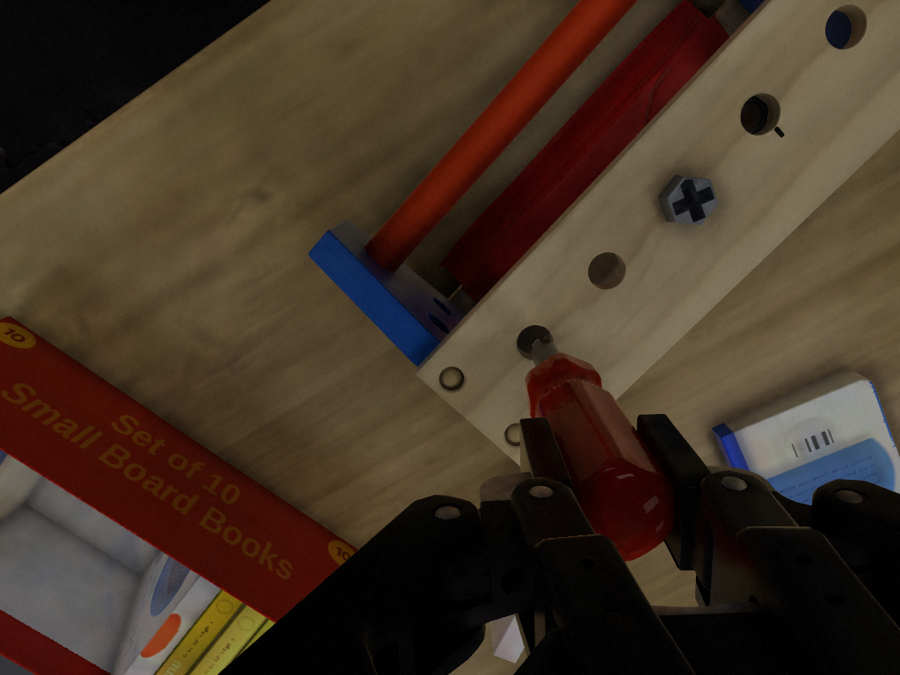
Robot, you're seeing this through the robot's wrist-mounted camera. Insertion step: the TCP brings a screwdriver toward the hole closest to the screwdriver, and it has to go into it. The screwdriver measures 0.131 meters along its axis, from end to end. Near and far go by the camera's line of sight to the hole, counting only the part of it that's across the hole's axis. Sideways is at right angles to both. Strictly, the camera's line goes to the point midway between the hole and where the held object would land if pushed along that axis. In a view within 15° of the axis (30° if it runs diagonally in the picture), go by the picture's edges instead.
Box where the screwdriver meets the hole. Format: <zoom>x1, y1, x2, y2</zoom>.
<zoom>490, 290, 590, 390</zoom>
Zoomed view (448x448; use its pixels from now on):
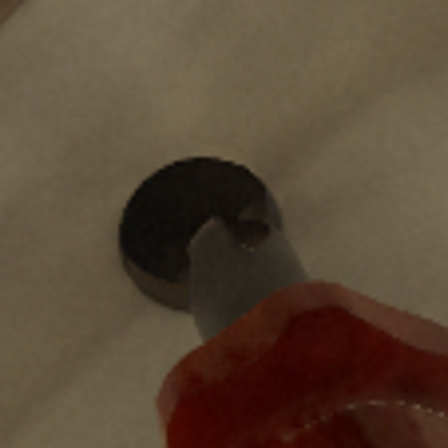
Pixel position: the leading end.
(221, 237)
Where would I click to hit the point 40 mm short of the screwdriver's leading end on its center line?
(292, 384)
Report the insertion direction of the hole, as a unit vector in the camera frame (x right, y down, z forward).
[0.00, -0.26, 0.96]
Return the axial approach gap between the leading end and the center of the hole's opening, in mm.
2.0 mm
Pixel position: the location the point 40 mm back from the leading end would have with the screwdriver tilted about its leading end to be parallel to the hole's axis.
(288, 377)
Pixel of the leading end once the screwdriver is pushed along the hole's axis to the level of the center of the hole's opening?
(218, 231)
